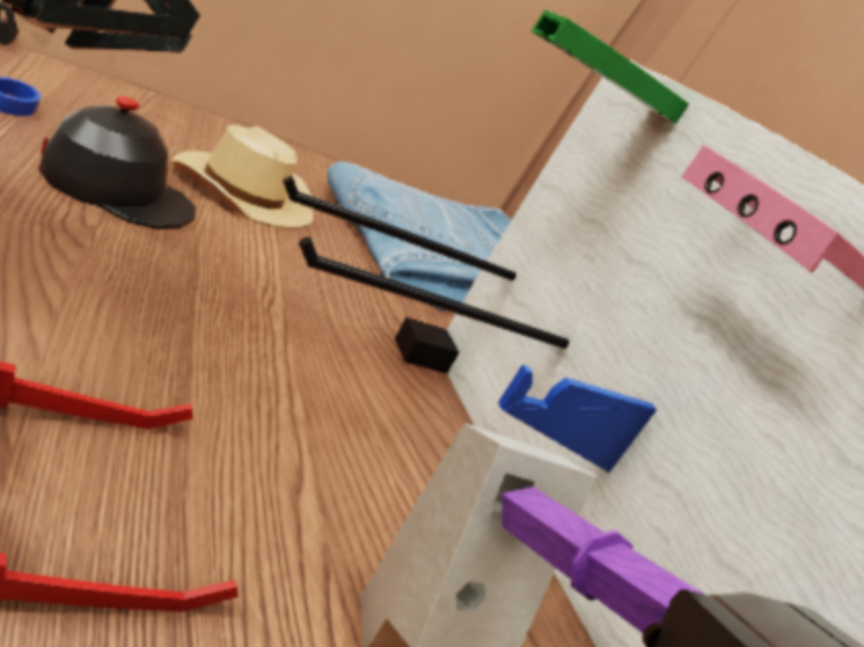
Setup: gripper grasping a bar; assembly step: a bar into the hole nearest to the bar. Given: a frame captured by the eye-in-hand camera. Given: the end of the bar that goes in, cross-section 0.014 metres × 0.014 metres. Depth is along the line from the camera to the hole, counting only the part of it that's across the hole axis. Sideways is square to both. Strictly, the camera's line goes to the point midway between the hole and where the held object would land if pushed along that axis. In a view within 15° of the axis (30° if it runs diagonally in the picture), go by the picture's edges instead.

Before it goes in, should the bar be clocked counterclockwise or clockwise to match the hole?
clockwise
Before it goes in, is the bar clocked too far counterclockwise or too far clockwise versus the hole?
counterclockwise
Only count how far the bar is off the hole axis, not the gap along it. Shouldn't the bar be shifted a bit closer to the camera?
Yes
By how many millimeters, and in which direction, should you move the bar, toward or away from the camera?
2 mm toward the camera
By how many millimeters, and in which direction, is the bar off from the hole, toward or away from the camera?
2 mm away from the camera
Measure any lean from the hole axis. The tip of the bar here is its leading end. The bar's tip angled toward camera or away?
away
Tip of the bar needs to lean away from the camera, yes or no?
No
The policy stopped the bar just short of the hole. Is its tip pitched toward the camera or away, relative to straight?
Its tip is pitched away from the camera.
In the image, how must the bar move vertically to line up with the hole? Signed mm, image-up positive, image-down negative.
+3 mm
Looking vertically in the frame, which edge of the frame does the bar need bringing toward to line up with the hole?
The top edge
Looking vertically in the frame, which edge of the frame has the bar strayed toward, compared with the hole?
The bottom edge
